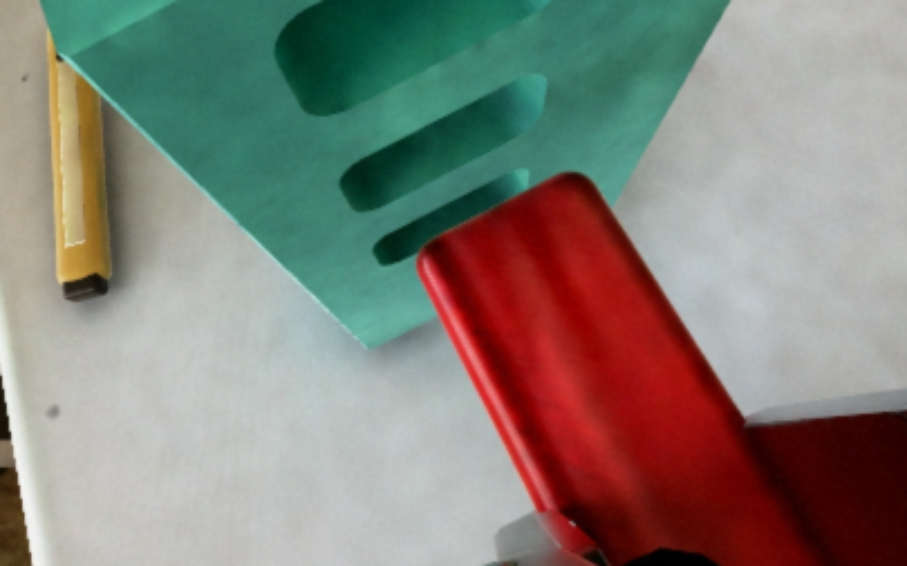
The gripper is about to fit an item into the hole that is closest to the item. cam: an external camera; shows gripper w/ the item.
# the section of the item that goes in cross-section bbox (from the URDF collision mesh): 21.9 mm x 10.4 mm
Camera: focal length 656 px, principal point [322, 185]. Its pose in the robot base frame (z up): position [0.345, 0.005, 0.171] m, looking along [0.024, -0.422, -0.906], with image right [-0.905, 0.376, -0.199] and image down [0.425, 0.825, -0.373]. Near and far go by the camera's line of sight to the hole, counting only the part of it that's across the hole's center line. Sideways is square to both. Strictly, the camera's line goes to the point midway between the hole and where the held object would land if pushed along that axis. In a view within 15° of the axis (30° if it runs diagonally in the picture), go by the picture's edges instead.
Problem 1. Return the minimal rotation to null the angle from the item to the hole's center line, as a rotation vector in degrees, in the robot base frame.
[8, 0, 0]
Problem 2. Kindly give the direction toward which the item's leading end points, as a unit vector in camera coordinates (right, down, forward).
[-0.43, -0.85, 0.30]
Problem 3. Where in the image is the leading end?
[491, 210]
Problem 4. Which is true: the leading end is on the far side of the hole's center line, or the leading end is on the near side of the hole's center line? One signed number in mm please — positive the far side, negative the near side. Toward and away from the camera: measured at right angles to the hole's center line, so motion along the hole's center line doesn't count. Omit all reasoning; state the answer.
-2.5
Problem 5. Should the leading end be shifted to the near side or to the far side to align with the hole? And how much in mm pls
2.5 mm to the far side
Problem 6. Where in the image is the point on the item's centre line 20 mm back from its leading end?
[589, 375]
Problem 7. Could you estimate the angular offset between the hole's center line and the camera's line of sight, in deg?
67
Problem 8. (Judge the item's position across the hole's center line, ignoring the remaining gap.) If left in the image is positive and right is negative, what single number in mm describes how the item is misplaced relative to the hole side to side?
-0.7 mm
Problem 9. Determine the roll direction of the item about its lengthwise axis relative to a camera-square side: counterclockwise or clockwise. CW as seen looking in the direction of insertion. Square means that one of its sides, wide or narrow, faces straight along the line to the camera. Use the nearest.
Clockwise
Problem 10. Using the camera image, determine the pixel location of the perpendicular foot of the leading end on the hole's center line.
[489, 219]
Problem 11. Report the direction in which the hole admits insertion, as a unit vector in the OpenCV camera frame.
[-0.41, -0.81, 0.42]
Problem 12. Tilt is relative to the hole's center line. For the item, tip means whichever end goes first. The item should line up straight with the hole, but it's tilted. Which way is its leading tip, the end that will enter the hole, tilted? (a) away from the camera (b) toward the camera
b
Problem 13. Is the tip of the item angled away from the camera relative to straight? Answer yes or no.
no
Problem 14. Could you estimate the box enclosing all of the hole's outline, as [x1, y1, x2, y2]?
[333, 60, 552, 220]
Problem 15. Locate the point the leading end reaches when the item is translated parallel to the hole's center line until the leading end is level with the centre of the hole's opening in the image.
[446, 138]
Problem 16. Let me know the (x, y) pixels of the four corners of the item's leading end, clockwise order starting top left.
[408, 247], [581, 157], [567, 178], [413, 258]
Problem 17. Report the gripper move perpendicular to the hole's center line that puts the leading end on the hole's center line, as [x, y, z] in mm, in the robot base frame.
[0.2, 0.0, -2.5]
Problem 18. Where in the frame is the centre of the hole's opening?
[445, 147]
